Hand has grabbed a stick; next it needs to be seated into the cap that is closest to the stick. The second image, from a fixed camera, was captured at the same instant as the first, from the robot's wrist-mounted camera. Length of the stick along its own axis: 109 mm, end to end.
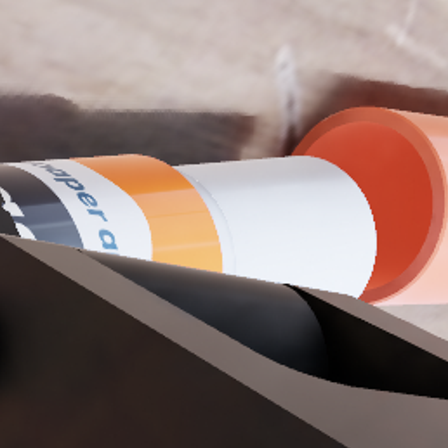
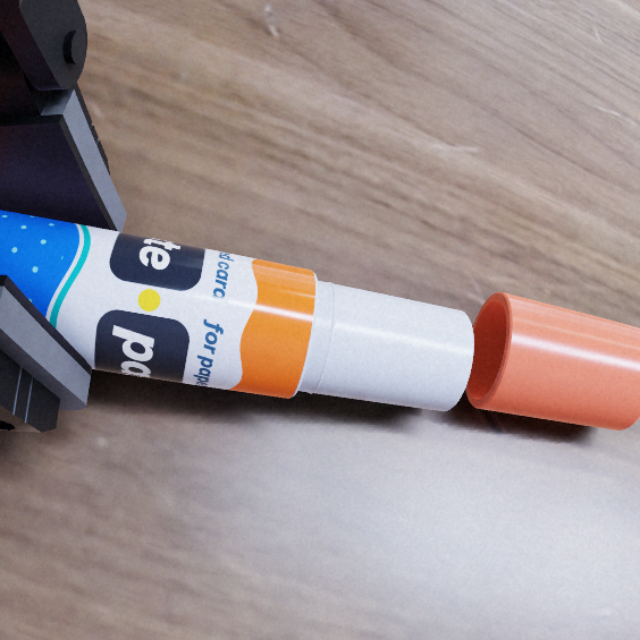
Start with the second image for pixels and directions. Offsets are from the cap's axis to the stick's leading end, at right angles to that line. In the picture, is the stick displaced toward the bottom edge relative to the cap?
Yes

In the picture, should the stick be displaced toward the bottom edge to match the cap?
No

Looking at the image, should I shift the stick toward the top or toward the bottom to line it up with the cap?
Shift it toward the top of the image.

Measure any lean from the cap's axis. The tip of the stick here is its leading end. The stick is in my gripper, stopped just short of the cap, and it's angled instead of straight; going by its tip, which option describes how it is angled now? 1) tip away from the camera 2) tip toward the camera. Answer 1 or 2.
1

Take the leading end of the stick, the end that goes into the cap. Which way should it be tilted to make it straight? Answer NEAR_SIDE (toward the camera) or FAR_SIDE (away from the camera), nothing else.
NEAR_SIDE

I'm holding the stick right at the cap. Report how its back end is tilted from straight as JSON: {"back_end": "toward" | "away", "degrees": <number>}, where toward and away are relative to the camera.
{"back_end": "toward", "degrees": 6.0}

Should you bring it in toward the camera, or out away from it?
Out away from it

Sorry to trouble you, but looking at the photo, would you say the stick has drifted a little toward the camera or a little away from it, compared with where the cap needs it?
toward
